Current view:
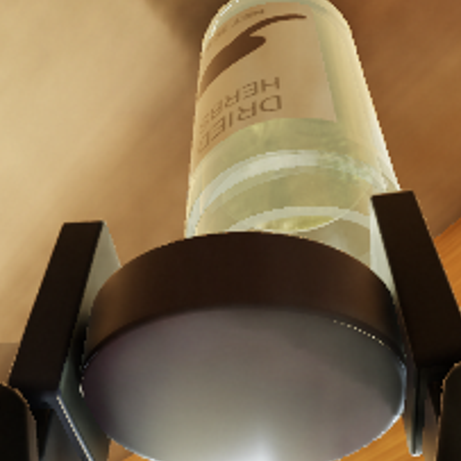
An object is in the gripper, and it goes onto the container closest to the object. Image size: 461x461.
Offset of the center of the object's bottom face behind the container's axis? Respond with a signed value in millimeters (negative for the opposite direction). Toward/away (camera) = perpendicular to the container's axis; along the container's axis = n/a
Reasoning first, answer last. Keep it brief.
Leading end at [244, 339], container at [303, 288]
Gap along the axis ≈ 18.6 mm
Pushed straight on, it lands at [241, 249]
Its miss has a component of 42.8 px toward the viewer
Scale that way ≈ 3.99 px/mm
Offset = 42.8 / 3.99 = 10.7 mm
Answer: -10.7
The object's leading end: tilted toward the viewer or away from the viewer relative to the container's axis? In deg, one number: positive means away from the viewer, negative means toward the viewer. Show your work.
Leading end at [244, 339]
10 mm back along its center line: [245, 396]
If it were straight, that would be at [246, 396]
The difference has a component of 0.3 px toward the viewer
At about 3.88 px/mm, that's 0.3 / 3.88 = 0.1 mm
Its rear end leans asin(0.1 / 10) = 1° that way, so its leading end points away from the viewer
Answer: +1
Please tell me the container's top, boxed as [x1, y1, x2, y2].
[191, 206, 412, 352]
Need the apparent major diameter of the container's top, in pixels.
223
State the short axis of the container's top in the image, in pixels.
145
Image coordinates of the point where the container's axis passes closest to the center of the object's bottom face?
[313, 375]
